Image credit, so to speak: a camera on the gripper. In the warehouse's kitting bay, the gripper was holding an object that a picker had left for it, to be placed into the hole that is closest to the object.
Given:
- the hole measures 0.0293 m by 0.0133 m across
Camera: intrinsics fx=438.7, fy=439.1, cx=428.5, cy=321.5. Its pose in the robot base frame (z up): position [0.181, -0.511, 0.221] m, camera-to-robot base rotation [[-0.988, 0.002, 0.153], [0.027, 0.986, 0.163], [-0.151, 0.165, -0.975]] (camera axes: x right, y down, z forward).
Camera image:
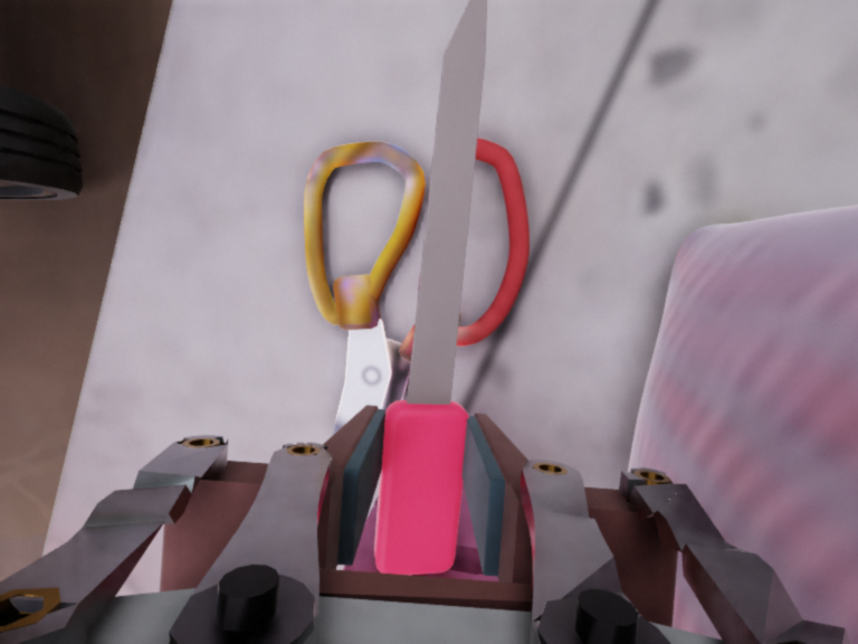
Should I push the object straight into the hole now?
Not yet. Tilt the object's tail end 2° nearer to the camera, pivoting on its leading end. Twist it 21° clockwise, as seen from its tail end. Shift the object 10.7 mm to the right and 8.6 mm further from the camera. Then push it straight in.
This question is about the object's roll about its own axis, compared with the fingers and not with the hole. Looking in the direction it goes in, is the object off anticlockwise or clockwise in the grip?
anticlockwise
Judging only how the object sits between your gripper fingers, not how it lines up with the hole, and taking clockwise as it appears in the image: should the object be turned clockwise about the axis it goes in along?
Yes
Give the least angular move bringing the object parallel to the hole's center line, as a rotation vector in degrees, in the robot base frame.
[-2, 0, 0]
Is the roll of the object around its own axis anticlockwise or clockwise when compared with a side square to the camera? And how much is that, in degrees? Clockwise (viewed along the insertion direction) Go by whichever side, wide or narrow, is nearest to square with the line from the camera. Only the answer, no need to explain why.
Anticlockwise, 14°
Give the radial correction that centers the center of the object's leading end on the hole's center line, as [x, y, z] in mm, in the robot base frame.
[-9.8, 1.0, -9.5]
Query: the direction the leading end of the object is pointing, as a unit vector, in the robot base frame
[0.11, 0.99, 0.04]
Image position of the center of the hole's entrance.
(444,555)
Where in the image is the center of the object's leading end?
(413,566)
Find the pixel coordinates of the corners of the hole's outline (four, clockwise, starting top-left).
(408,536), (486,550), (485,576), (401,561)
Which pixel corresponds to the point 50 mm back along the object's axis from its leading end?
(426,427)
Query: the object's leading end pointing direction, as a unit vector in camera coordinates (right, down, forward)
[-0.09, 0.99, 0.14]
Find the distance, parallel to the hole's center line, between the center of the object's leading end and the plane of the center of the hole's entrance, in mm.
1.1 mm
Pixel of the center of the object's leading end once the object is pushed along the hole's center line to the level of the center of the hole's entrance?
(413,569)
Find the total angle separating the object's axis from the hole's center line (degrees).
3°
